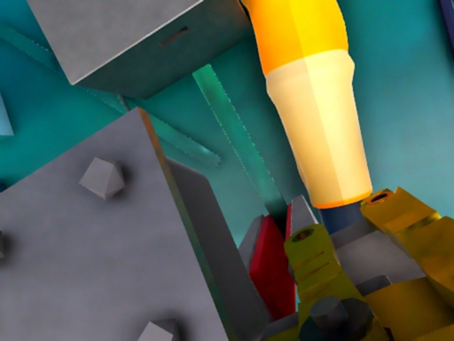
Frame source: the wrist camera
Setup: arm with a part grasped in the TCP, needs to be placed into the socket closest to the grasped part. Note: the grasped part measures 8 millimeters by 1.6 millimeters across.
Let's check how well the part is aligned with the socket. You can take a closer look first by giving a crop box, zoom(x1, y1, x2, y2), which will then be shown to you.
zoom(120, 0, 250, 130)
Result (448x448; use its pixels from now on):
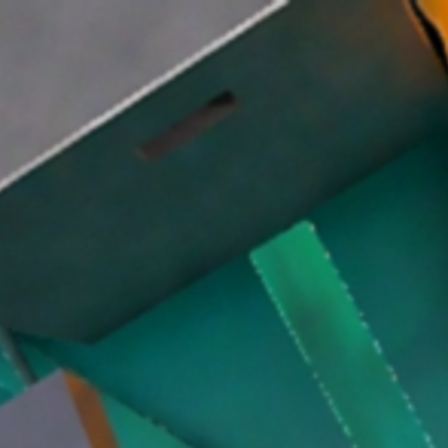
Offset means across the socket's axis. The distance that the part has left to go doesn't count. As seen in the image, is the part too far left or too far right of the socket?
Too far right
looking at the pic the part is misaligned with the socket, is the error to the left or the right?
to the right
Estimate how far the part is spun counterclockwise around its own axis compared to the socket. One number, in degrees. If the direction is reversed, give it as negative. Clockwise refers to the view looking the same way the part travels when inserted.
-4
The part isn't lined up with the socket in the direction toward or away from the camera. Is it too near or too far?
Too far
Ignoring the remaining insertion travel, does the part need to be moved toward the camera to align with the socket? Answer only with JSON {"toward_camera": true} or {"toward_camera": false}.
{"toward_camera": true}
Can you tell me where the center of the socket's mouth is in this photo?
(188, 127)
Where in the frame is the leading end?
(278, 237)
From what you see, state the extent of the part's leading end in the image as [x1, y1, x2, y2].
[248, 217, 309, 255]
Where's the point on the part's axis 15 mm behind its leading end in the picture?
(340, 349)
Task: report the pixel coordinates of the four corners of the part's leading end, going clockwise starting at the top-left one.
(248, 253), (307, 217), (309, 220), (251, 255)
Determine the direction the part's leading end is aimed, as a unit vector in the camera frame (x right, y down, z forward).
[-0.48, -0.88, 0.02]
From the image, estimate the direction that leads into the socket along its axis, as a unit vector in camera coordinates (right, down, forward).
[-0.47, -0.88, 0.02]
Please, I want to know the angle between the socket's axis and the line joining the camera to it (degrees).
70°
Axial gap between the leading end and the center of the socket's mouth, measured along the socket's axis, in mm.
16 mm
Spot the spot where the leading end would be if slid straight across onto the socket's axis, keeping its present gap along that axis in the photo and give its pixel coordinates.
(251, 247)
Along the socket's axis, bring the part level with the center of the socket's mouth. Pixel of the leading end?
(216, 119)
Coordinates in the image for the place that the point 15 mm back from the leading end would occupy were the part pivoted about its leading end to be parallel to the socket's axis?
(338, 349)
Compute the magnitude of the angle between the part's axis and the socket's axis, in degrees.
1°
